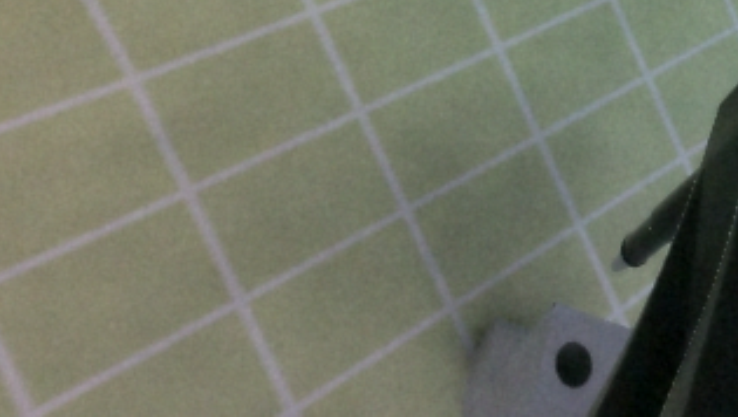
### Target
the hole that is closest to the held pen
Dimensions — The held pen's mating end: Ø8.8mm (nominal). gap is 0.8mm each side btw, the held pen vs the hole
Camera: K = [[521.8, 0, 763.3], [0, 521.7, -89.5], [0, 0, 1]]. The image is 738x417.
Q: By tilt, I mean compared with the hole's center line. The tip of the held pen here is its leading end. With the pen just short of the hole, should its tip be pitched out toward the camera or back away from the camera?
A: Out toward the camera
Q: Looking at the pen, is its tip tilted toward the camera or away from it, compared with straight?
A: away
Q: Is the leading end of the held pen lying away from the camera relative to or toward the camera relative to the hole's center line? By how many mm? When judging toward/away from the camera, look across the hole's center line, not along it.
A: 11.4 mm away
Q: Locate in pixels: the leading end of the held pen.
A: (615, 266)
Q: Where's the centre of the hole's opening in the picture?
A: (574, 364)
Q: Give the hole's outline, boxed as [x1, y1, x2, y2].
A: [556, 343, 590, 386]
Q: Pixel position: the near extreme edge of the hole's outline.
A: (562, 380)
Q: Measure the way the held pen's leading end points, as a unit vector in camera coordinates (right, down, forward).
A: [-0.51, 0.68, 0.53]
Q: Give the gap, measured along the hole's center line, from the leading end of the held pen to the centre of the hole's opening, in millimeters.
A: 19.6
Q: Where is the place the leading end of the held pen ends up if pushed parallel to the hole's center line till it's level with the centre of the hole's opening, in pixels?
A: (579, 312)
